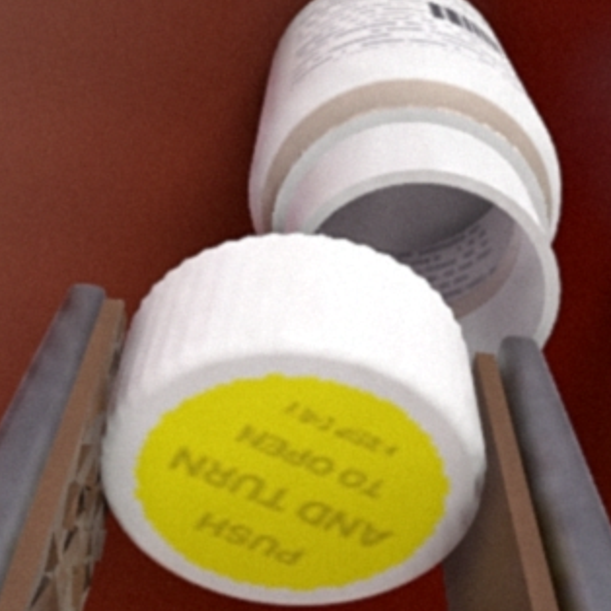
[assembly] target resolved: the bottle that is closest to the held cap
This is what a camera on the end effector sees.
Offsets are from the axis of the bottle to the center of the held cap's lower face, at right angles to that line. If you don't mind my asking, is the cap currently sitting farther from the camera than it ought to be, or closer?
farther
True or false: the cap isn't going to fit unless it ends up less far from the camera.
True
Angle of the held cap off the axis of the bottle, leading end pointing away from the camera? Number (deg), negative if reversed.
-8
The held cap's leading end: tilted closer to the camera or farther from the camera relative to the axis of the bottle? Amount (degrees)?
closer, 8 degrees
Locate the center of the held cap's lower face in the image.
x=295, y=371
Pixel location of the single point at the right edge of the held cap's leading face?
x=468, y=368
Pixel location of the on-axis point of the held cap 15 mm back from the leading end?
x=290, y=490
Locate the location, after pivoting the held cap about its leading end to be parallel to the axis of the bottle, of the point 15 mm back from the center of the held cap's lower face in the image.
x=288, y=473
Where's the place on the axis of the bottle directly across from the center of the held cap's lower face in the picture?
x=421, y=321
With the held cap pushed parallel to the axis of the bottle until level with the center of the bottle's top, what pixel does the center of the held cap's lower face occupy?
x=296, y=344
